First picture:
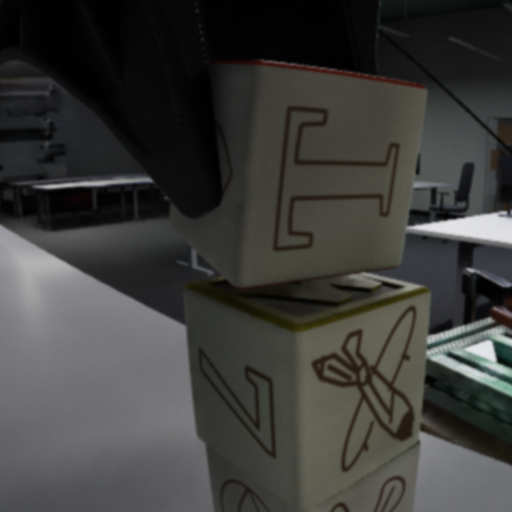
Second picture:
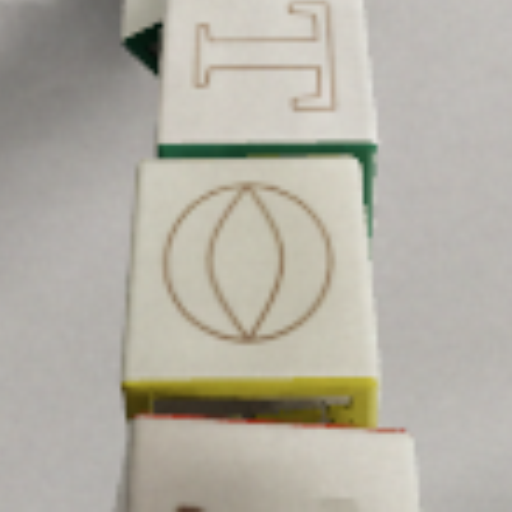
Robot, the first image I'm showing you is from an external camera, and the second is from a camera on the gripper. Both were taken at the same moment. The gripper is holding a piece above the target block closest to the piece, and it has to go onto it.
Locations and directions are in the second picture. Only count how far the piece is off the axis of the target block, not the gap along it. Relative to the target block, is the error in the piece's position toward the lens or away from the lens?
Toward the lens
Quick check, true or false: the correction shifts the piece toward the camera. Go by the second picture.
False
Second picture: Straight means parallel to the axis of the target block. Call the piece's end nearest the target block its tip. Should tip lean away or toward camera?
away
